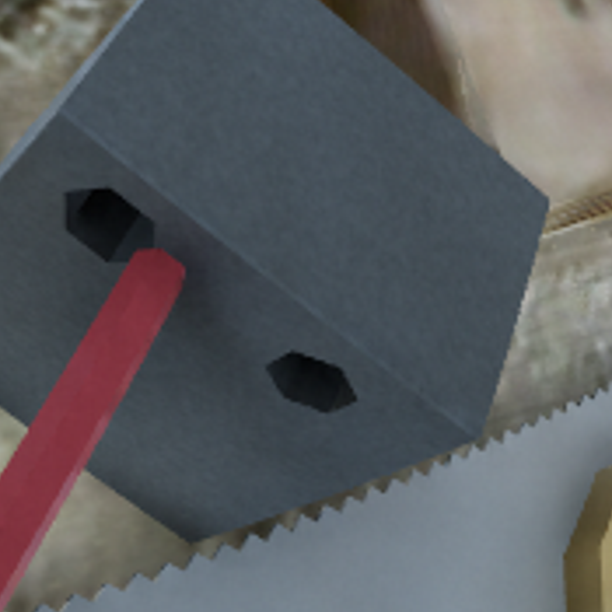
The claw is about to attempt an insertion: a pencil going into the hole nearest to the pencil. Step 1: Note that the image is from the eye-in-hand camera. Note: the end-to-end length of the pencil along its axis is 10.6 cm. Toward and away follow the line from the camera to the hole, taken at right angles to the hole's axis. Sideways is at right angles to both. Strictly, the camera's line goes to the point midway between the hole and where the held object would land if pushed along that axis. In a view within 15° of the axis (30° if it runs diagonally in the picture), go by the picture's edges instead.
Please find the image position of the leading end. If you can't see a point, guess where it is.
(159, 268)
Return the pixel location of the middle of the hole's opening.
(108, 226)
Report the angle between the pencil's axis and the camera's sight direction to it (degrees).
51
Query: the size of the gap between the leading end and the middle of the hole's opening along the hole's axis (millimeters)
1
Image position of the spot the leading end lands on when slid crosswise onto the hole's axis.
(102, 236)
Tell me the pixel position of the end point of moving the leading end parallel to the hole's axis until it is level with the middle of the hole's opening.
(165, 258)
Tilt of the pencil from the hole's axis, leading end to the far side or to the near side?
far side
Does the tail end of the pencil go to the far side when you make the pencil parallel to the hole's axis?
yes
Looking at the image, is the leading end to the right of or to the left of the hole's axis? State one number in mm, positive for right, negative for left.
7
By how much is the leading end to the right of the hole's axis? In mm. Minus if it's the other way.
7
